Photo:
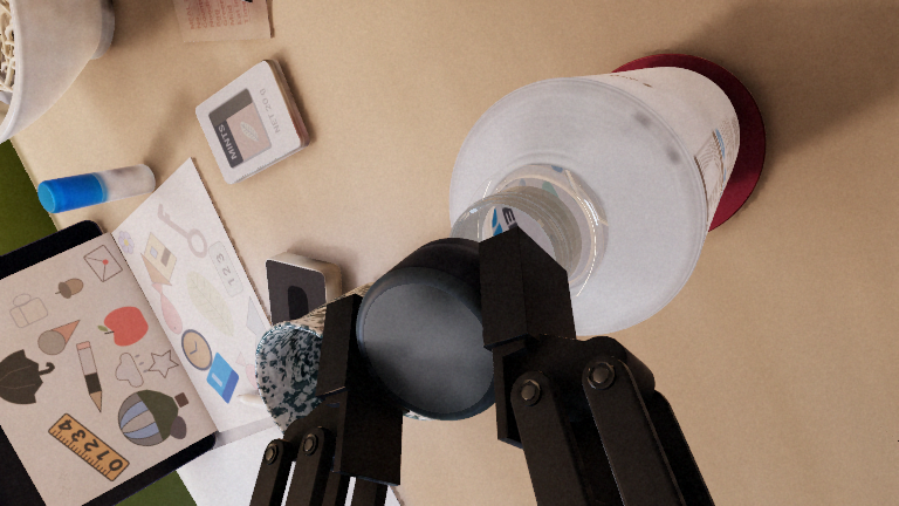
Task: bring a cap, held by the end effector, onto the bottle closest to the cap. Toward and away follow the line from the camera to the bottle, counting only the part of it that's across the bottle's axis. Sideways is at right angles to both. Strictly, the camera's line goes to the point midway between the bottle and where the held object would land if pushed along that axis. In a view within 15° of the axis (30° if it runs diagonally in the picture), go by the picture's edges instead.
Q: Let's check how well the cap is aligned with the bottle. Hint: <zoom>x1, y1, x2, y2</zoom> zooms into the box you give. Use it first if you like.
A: <zoom>360, 160, 640, 440</zoom>
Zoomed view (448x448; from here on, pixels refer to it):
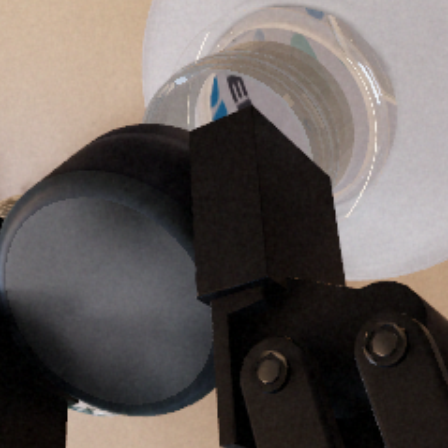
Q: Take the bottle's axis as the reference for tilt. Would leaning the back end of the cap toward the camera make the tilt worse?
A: Yes
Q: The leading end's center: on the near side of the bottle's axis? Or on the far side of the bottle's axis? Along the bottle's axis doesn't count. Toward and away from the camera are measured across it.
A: Far side
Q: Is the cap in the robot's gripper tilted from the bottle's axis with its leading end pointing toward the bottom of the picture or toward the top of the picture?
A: Up
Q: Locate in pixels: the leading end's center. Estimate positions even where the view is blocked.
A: x=165, y=237
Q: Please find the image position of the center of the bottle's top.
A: x=223, y=160
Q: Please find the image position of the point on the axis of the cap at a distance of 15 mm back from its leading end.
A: x=114, y=293
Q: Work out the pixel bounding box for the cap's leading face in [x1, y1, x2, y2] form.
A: [58, 122, 283, 345]
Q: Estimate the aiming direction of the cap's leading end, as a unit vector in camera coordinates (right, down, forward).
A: [0.40, -0.33, 0.86]
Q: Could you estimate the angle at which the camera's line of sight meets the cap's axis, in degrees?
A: 34°
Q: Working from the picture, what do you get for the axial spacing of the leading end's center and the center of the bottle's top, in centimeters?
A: 0.51 cm
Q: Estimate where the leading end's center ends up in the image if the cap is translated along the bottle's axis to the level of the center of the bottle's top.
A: x=182, y=223
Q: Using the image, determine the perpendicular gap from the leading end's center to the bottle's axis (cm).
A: 1.12 cm
